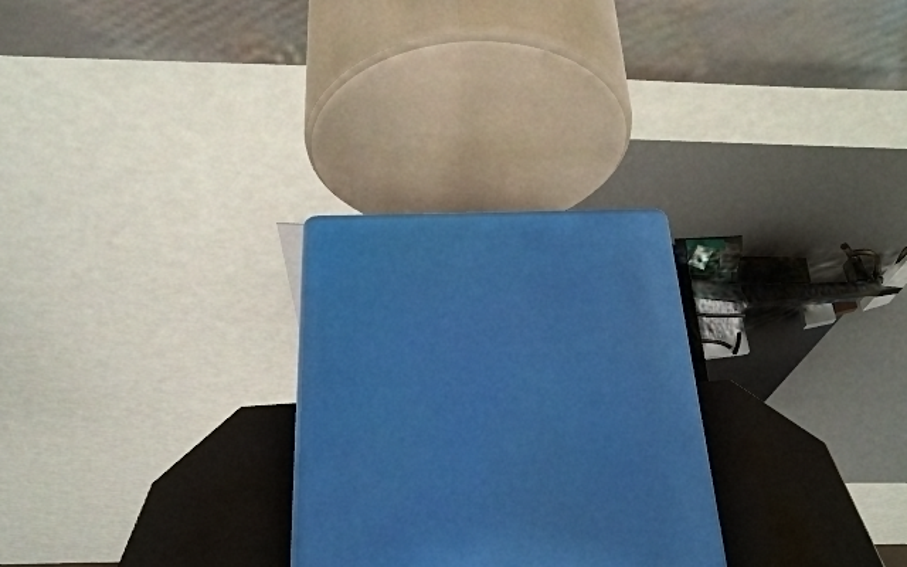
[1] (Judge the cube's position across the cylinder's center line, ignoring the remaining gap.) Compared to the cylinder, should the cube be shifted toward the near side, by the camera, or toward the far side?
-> Toward the near side, 2 mm.

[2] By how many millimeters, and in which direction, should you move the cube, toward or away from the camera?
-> 2 mm toward the camera
